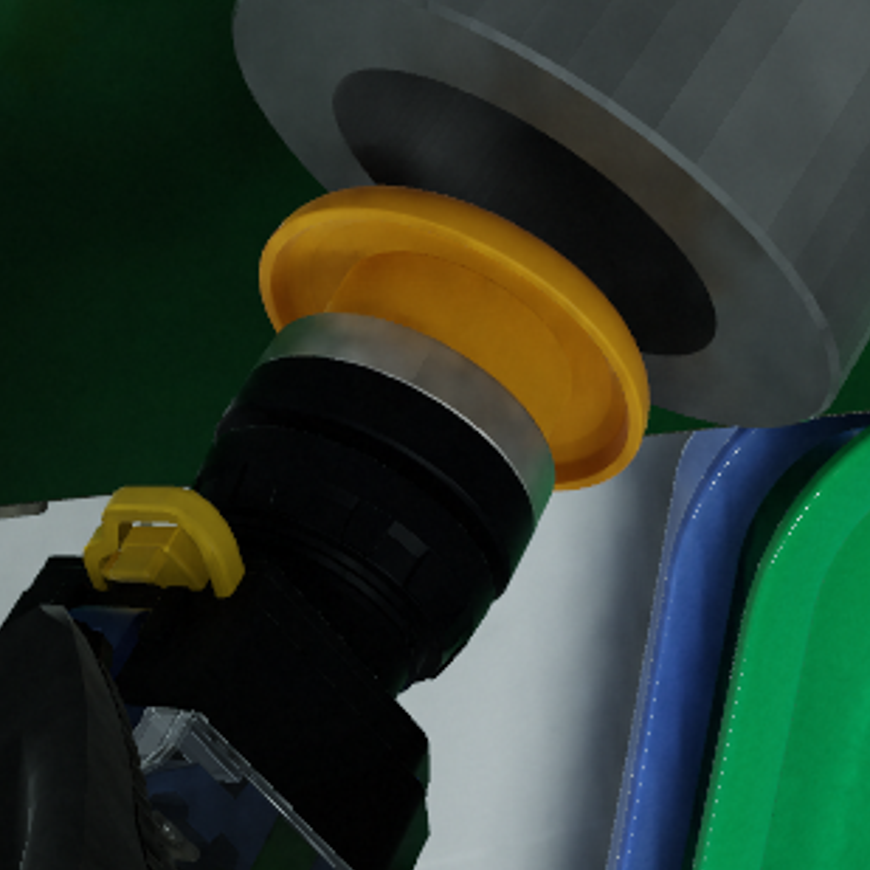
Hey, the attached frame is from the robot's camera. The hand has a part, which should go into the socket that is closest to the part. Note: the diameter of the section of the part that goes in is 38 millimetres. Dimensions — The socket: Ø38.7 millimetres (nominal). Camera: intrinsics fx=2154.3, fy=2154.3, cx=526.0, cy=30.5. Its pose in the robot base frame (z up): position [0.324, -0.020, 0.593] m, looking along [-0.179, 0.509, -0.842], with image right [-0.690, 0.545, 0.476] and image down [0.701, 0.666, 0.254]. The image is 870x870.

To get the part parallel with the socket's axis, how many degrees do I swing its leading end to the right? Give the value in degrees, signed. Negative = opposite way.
5
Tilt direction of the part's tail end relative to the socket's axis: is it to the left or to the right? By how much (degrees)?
5° right
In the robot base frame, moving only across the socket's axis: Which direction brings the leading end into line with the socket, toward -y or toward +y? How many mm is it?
9.9 mm -y
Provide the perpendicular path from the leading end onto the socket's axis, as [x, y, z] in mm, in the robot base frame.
[-3.2, -9.9, 11.2]
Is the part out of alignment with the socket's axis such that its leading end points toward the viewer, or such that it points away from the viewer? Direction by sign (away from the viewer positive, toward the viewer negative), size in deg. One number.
15
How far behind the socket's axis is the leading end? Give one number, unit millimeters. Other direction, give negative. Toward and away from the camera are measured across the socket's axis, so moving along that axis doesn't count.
15.3
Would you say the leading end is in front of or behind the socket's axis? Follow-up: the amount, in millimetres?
15.3 mm behind
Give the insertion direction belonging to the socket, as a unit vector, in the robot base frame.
[-0.96, 0.00, -0.28]
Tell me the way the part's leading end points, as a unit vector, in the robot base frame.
[-0.85, 0.09, -0.52]
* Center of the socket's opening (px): [519, 217]
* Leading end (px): [470, 309]
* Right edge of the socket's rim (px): [706, 346]
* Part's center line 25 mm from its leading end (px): [347, 532]
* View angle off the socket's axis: 70°
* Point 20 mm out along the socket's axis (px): [389, 407]
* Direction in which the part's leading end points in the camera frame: [0.39, -0.67, 0.63]
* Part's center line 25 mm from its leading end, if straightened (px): [313, 539]
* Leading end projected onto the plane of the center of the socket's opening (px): [496, 270]
